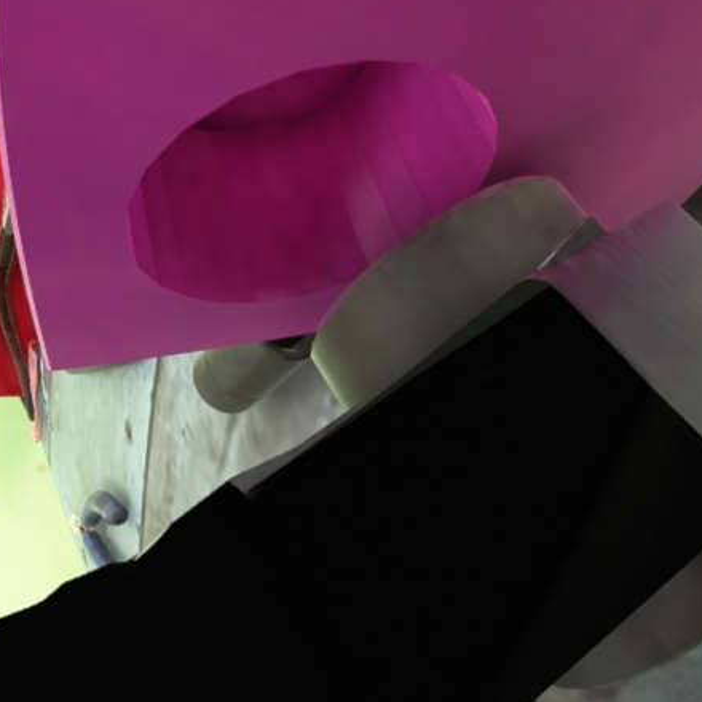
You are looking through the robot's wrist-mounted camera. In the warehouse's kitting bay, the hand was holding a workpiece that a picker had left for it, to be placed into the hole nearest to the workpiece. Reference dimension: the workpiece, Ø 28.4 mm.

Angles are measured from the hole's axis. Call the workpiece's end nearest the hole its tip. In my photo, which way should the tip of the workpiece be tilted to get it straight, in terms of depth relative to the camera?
Away from the camera

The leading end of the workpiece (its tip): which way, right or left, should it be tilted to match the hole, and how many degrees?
Right, 11°

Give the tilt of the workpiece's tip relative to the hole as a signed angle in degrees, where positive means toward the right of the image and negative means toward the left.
-11°

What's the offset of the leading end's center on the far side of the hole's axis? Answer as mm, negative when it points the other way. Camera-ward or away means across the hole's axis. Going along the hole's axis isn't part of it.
12.1

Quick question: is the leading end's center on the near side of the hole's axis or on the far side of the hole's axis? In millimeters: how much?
12.1 mm to the far side
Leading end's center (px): (435, 269)
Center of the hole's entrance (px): (321, 207)
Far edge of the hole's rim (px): (361, 276)
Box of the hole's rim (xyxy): [125, 59, 497, 303]
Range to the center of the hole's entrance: 5.0 cm
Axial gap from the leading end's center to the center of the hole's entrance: 4.0 mm
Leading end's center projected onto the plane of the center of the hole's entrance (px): (419, 235)
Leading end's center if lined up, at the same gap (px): (336, 248)
